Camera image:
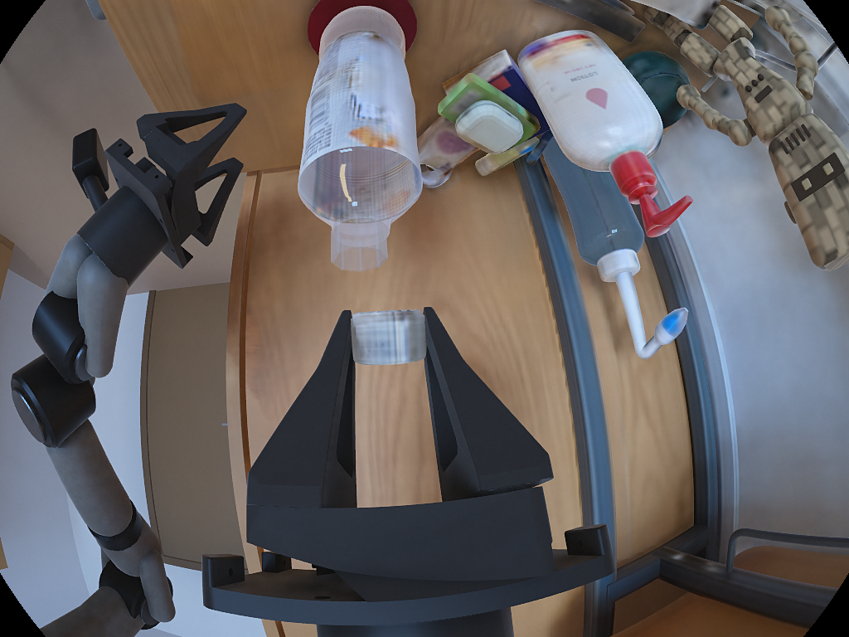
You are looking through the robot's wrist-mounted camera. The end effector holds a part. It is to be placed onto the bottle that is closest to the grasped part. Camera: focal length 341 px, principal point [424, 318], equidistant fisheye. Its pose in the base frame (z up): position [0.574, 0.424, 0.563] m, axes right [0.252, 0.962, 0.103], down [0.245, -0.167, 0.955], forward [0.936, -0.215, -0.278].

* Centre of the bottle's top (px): [359, 260]
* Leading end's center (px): [387, 311]
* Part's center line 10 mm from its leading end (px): [388, 336]
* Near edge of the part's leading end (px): [388, 310]
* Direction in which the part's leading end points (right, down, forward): [-0.05, -1.00, 0.00]
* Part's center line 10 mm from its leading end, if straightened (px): [389, 336]
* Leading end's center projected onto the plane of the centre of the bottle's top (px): [383, 256]

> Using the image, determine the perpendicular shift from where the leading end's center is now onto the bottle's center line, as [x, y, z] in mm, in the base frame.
[-1.8, -10.2, 0.0]

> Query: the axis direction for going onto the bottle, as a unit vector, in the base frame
[0.00, 0.00, -1.00]

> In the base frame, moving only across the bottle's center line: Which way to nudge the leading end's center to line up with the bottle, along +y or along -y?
-y

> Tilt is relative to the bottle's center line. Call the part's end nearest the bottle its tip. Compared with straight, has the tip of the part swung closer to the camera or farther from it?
closer

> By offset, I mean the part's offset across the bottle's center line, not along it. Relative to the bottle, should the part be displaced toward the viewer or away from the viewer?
Away from the viewer

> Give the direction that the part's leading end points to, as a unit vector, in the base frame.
[-0.26, 0.12, -0.96]
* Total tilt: 16.5°
